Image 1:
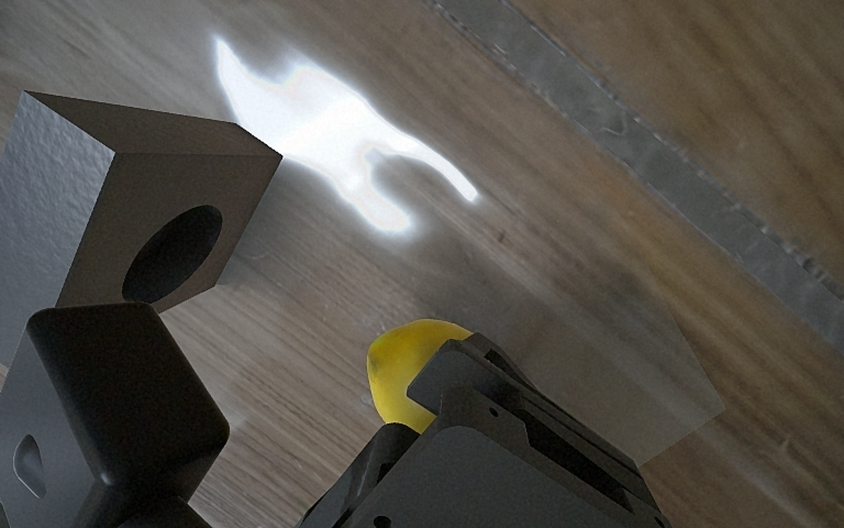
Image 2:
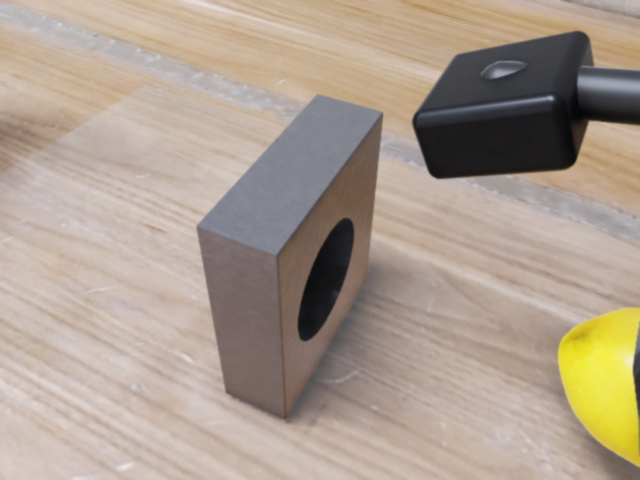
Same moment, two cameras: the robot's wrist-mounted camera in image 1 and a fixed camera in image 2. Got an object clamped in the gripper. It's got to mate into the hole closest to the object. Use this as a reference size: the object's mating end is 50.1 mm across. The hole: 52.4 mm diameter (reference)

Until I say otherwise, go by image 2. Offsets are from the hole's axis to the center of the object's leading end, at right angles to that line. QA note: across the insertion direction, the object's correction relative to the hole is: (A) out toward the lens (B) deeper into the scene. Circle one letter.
A
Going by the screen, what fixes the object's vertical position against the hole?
Bring it lower
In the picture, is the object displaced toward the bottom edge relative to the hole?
No
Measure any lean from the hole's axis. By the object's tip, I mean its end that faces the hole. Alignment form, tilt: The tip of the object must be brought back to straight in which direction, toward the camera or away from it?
The tip must be brought back 8° away from the camera.
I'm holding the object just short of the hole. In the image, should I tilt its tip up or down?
Down
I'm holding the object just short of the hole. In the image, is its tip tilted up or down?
Up
